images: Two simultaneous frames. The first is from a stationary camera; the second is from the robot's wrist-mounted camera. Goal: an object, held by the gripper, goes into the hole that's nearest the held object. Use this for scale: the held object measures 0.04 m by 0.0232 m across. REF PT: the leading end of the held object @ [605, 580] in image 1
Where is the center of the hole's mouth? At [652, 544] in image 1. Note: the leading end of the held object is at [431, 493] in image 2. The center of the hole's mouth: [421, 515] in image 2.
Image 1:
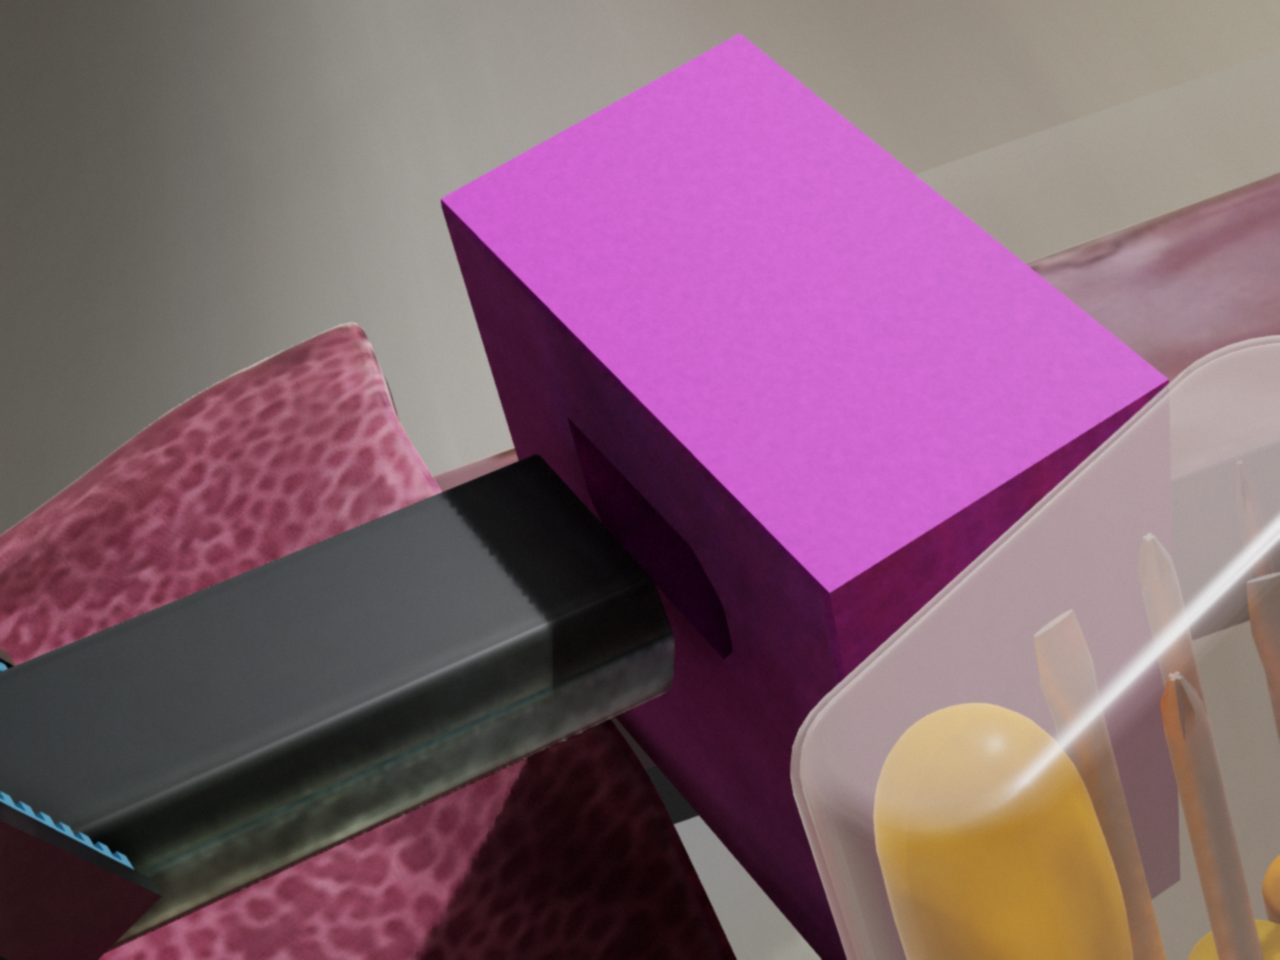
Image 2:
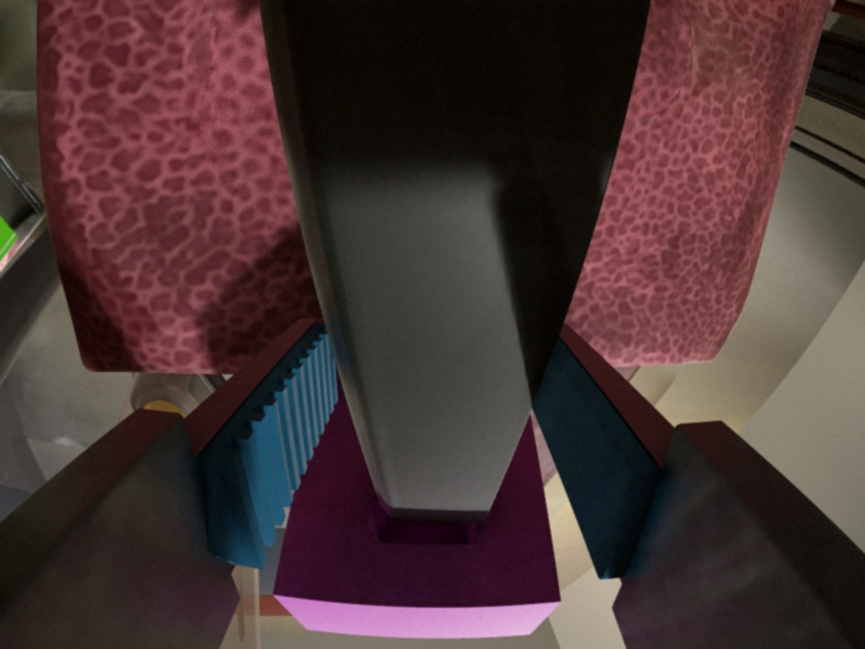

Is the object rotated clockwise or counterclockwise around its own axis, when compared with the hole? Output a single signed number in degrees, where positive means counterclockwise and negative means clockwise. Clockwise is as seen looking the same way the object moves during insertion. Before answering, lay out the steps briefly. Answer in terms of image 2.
Across its leading end, its midline runs from [379, 491] to [483, 494]
Matched to the hole, that would run from [379, 492] to [483, 493]
So it's rolled about 1° clockwise
Final answer: -1

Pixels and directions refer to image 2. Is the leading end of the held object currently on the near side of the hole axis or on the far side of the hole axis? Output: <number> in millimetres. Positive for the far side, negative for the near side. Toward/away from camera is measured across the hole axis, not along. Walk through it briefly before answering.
Image 2: leading end at [431, 493], hole at [421, 515]
Image 1: leading end at [605, 580], hole at [652, 544]
Let g be the gap along the axis, d the offset away from image 2's camera, and s the offset to the right in image 2
s ≈ 3.6 mm
In image 2 it looks 8.6 mm out along the axis: 0.46 g + 0.89 d - 0.02 s = 8.6
In image 1 it looks 9.1 mm out along the axis: 0.97 g + 0.19 d + 0.16 s = 9.1
Solving: g = 7.7 mm, d = 5.8 mm
Final answer: +5.8

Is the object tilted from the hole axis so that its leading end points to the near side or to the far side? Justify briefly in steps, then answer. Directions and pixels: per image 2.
Leading end at [431, 493]
50 mm back along its center line: [432, 438]
If it were straight, that would be at [433, 409]
The difference has a component of 27.2 px to the near side
At about 2.65 px/mm, that's 27.2 / 2.65 = 10.3 mm
Its back end leans asin(10.3 / 50) = 12° that way, so its leading end points to the far side
Final answer: far side

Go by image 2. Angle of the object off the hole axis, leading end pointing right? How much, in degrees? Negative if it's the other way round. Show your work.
Leading end at [431, 493]
50 mm back along its center line: [432, 438]
If it were straight, that would be at [433, 409]
The difference has a component of 1.0 px left
At about 3.45 px/mm, that's 1.0 / 3.45 = 0.3 mm
Its back end leans asin(0.3 / 50) = 0° that way
Final answer: 0

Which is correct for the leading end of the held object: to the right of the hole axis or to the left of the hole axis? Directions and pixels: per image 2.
right

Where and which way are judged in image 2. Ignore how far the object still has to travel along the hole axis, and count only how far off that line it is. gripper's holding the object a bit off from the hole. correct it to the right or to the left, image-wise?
to the left
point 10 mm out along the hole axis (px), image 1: [597, 578]
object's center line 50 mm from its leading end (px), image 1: [315, 707]
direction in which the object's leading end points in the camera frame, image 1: [0.84, -0.35, 0.41]
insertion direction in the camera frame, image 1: [0.83, -0.50, 0.26]
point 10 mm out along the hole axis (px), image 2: [421, 503]
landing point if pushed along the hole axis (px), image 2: [431, 503]
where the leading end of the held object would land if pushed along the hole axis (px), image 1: [646, 555]
